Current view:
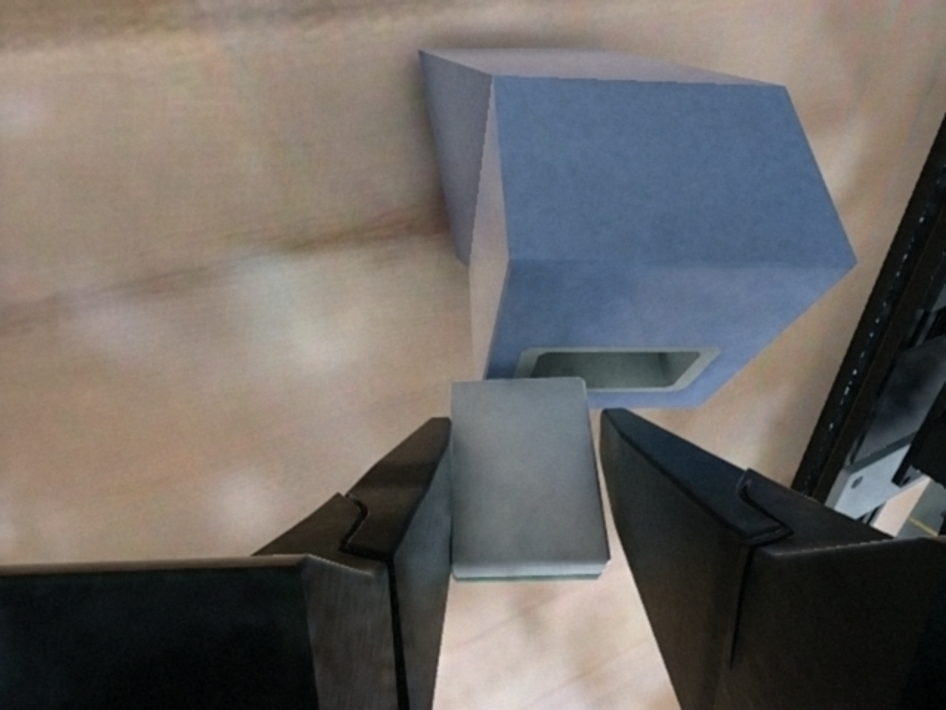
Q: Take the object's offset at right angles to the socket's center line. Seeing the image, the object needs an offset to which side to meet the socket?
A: The right
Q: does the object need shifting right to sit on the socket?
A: yes
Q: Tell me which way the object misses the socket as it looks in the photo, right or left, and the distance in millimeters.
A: Left, 18.3 millimeters
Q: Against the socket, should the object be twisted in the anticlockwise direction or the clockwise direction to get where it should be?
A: clockwise
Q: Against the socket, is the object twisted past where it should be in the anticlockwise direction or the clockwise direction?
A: anticlockwise
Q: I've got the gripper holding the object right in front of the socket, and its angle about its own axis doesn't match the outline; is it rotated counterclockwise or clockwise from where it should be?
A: It's rotated 5° counterclockwise from where it should be.
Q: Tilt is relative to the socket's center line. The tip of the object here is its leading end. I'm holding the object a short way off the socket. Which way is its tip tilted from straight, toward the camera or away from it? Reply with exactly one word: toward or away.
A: away
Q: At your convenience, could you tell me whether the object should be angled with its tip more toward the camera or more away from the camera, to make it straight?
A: Toward
